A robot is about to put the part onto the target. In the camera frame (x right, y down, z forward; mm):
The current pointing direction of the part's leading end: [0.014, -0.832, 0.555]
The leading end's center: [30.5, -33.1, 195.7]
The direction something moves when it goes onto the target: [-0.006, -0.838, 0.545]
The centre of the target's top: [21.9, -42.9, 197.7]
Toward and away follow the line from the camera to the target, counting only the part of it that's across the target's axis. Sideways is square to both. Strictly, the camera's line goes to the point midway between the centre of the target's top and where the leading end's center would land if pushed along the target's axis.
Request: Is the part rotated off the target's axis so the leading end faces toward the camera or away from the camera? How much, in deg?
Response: Away, 1°

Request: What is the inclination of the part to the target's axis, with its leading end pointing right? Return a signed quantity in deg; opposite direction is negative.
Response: 1

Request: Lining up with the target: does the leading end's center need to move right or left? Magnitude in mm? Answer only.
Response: Left, 8 mm

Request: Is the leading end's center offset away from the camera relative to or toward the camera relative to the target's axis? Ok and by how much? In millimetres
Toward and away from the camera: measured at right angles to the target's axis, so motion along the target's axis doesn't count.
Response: Away, 5 mm
